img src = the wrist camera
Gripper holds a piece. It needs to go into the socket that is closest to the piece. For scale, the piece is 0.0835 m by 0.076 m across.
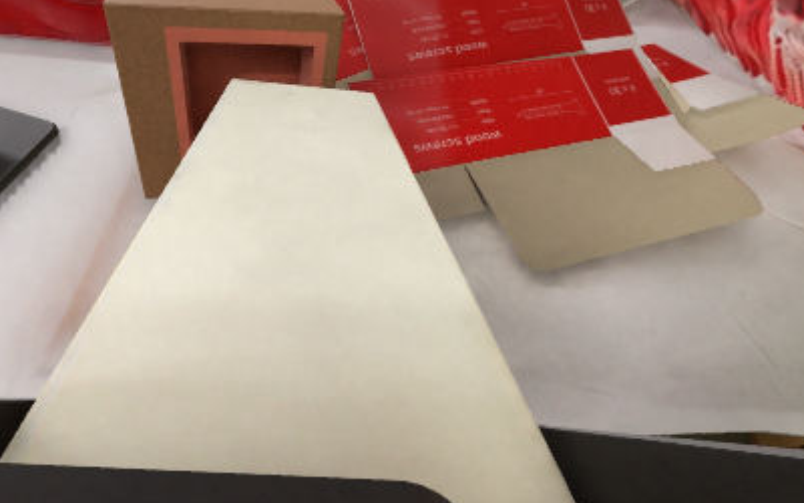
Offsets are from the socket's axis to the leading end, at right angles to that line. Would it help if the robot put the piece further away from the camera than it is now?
No
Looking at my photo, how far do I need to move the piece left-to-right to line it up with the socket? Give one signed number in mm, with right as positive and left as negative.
-23 mm
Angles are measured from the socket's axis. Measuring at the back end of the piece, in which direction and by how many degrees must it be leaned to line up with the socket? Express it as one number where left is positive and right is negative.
-8.0°
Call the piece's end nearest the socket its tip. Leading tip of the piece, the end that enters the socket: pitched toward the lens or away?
Away
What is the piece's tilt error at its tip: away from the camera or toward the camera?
The tip is off by 11.2° away from the camera.
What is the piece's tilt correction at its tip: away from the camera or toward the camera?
The tip needs 11.2° toward the camera.
